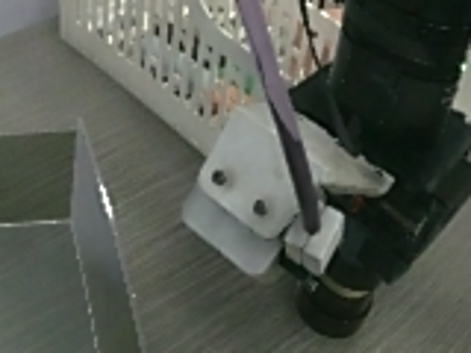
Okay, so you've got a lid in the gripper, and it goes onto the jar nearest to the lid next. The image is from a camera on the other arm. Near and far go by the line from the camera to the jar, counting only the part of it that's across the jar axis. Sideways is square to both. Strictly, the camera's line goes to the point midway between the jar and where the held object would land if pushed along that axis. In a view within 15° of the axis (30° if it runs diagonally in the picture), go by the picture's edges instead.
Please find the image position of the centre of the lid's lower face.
[351, 258]
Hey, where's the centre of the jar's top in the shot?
[345, 270]
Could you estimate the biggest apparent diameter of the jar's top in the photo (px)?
69 px
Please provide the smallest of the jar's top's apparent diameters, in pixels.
50 px
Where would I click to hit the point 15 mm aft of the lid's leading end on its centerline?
[360, 238]
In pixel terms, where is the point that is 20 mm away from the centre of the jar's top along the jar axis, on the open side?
[356, 243]
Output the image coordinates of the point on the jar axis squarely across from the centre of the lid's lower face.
[350, 258]
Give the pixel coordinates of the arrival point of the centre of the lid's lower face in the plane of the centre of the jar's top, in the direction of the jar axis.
[346, 270]
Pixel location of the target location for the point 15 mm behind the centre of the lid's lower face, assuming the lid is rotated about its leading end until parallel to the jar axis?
[360, 238]
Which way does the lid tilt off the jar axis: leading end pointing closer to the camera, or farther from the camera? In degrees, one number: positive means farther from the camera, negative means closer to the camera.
0
